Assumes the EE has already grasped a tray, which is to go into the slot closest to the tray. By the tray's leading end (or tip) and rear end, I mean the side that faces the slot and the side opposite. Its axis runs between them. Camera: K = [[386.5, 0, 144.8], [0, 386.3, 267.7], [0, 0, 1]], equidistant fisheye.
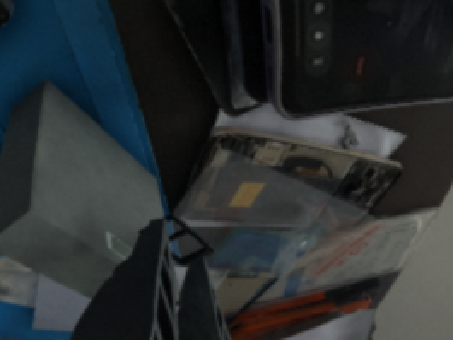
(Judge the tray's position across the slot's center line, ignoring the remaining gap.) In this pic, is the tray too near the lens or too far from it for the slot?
Too near
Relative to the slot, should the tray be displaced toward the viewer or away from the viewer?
Away from the viewer
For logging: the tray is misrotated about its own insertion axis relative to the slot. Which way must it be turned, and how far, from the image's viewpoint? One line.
clockwise 4.4 degrees
